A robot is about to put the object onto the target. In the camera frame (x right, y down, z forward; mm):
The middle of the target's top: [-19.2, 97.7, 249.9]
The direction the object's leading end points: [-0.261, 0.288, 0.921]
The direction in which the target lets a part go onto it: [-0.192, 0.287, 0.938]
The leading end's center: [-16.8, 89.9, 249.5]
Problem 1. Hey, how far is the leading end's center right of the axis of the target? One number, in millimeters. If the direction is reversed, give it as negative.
1.9
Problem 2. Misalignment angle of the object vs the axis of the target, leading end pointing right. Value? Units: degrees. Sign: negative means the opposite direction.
-4
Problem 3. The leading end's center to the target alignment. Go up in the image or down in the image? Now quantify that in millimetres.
down, 7.3 mm
